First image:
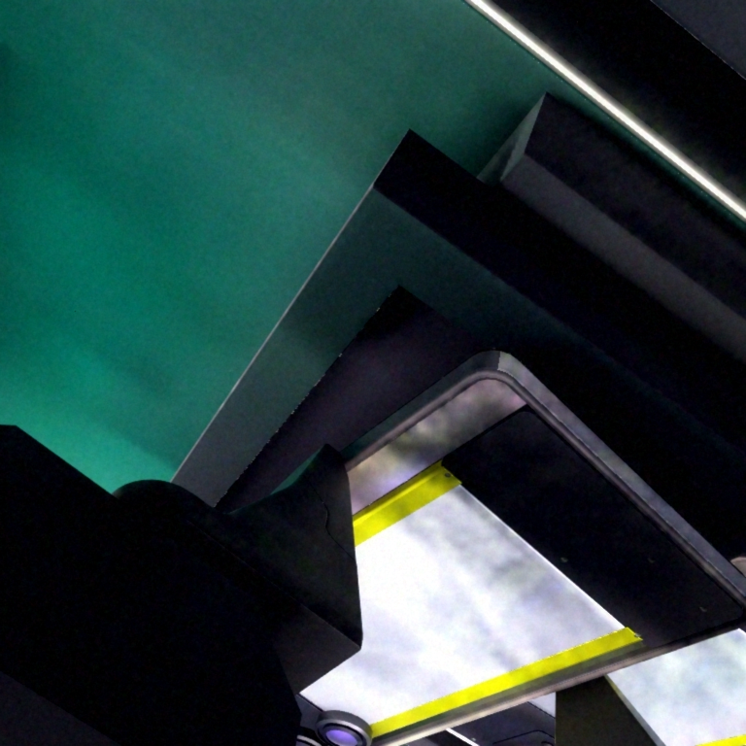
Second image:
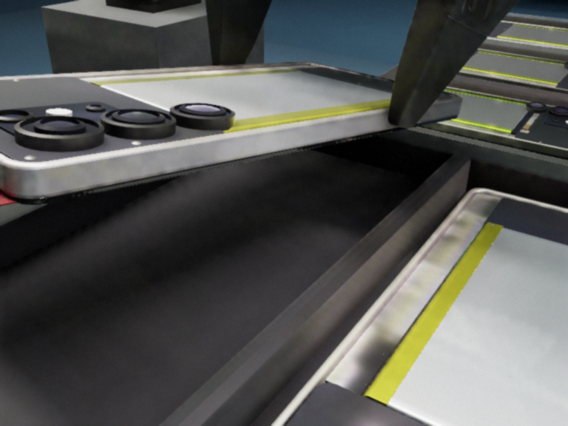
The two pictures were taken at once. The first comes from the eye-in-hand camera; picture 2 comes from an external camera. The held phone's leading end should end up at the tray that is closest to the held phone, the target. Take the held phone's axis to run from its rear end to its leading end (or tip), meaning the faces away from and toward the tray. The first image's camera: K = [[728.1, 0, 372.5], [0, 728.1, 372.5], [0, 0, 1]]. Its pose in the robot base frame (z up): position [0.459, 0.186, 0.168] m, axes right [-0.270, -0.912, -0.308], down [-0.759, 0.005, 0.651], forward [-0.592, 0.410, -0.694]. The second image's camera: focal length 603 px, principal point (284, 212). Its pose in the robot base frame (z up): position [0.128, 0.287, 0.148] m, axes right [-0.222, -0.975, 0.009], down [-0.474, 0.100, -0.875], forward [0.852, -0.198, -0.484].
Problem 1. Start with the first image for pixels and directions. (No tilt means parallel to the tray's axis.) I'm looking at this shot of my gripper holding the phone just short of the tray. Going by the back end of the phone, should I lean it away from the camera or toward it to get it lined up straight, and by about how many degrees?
Away from the camera, 8°
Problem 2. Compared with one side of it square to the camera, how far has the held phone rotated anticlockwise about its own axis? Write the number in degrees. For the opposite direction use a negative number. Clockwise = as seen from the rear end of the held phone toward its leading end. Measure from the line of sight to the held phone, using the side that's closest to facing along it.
-31
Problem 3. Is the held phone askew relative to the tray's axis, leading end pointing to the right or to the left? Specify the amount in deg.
left, 3 degrees
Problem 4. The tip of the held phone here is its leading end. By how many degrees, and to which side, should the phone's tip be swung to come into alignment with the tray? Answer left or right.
3 degrees, right
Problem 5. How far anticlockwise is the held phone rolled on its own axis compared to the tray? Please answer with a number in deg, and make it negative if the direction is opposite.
-10
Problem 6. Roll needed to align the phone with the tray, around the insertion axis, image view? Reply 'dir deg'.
ccw 10
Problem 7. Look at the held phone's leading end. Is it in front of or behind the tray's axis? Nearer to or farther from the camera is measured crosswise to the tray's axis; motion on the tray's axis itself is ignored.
in front
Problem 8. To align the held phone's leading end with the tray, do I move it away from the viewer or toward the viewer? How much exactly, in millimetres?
away, 14.6 mm
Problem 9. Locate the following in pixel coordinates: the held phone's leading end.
(349, 619)
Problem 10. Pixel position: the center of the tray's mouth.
(372, 561)
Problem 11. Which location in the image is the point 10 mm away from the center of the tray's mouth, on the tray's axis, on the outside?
(361, 590)
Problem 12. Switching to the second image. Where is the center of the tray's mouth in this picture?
(208, 213)
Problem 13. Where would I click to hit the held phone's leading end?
(220, 116)
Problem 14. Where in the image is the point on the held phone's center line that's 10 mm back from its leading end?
(222, 84)
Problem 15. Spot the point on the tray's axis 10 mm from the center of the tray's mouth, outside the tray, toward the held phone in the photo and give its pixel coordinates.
(206, 184)
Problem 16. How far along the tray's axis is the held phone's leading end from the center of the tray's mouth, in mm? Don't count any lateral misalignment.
26.2 mm
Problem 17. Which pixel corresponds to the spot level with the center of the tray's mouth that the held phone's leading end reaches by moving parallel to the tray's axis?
(223, 192)
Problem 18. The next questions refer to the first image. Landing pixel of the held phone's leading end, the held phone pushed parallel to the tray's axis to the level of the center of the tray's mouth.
(381, 535)
